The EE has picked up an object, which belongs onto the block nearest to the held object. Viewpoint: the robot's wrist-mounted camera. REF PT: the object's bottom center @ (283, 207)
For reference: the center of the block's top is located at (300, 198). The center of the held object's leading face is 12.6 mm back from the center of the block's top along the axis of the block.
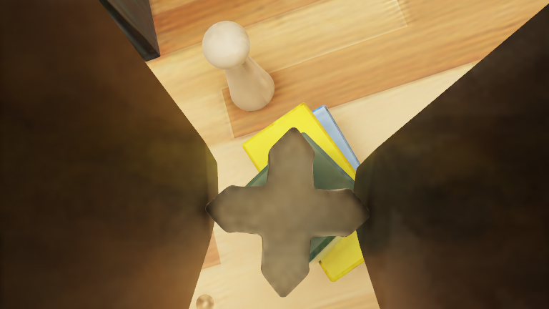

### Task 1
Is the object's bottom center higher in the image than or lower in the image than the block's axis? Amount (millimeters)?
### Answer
Lower, 4.0 mm
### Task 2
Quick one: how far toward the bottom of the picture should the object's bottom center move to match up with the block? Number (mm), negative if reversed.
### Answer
-4.0
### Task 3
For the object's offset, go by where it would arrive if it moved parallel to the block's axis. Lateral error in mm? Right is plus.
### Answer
-3.1 mm
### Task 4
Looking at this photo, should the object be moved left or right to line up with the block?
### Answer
It should be moved right.
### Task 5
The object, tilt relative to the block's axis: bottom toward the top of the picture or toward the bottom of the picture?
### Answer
Up
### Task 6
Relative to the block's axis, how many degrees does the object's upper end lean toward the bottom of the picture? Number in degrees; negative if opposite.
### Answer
8
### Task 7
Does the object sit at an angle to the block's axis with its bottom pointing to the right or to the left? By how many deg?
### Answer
Left, 11°
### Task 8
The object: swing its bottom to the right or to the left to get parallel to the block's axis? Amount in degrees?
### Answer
Right, 11°
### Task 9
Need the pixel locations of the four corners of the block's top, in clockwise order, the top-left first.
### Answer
(230, 198), (302, 129), (374, 198), (298, 273)
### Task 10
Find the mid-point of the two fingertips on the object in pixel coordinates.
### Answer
(281, 183)
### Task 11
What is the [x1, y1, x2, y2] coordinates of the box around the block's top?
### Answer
[230, 129, 374, 273]
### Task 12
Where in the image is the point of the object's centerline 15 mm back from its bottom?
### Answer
(285, 209)
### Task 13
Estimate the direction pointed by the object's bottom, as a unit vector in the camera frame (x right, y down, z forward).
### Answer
[-0.02, 0.10, 0.99]
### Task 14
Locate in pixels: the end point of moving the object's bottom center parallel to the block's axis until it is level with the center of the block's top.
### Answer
(289, 212)
